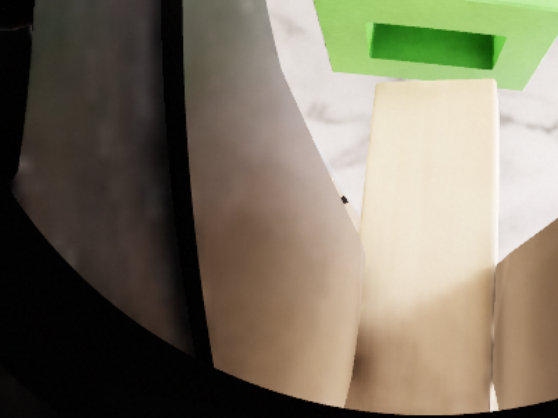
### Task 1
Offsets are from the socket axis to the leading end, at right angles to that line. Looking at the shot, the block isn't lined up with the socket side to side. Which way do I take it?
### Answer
Left
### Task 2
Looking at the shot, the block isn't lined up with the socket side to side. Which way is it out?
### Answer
Right
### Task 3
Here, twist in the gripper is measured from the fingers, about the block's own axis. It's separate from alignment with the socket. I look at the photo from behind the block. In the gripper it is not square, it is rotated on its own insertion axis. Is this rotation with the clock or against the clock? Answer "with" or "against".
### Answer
against
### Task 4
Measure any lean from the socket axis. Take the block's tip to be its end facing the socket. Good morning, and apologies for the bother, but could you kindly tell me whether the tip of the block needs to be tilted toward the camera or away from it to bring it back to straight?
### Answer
Toward
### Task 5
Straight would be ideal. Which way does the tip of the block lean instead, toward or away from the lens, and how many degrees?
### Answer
Away from the lens, 13°
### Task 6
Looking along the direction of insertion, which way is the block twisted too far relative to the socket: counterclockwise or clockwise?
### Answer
counterclockwise
